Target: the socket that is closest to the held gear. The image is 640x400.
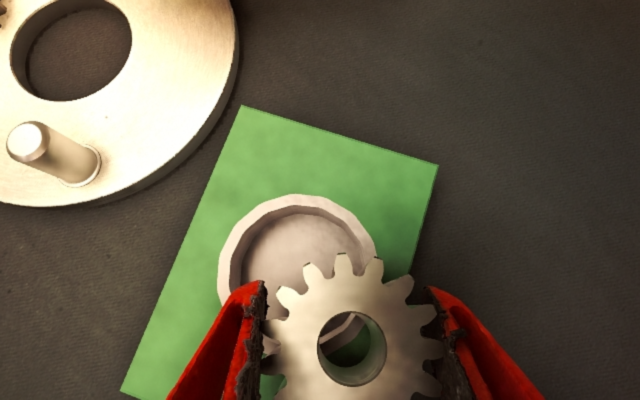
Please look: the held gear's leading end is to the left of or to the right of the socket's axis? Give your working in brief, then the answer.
Leading end at (344, 339), socket at (298, 273)
Gap along the axis ≈ 4.0 mm
Pushed straight in, it lands at (344, 337)
Its miss has a component of 45.9 px to the right
Scale that way ≈ 3.26 px/mm
Offset = 45.9 / 3.26 = 14.1 mm
Final answer: Right

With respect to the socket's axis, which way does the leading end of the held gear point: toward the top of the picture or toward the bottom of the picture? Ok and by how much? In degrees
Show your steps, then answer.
Leading end at (344, 339)
20 mm back along its center line: (350, 345)
If it were straight, that would be at (348, 351)
The difference has a component of 5.6 px toward the top of the picture
At about 4.54 px/mm, that's 5.6 / 4.54 = 1.2 mm
Its tail end leans asin(1.2 / 20) = 3° that way, so its leading end points toward the bottom of the picture
Final answer: 3° down

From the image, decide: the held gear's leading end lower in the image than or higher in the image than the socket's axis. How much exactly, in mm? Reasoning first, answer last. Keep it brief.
Leading end at (344, 339), socket at (298, 273)
Gap along the axis ≈ 4.0 mm
Pushed straight in, it lands at (344, 337)
Its miss has a component of 63.9 px toward the bottom of the picture
Scale that way ≈ 3.39 px/mm
Offset = 63.9 / 3.39 = 18.8 mm
Final answer: 18.8 mm lower

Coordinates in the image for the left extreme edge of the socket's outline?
(228, 273)

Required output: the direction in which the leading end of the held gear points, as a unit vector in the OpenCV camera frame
[0.00, 0.29, 0.96]
